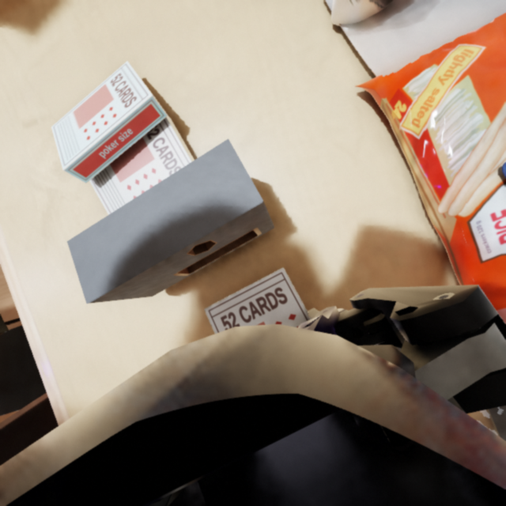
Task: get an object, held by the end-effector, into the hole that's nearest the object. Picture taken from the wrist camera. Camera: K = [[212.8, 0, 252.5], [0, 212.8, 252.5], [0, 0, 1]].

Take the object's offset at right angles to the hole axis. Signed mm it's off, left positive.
-6.6 mm
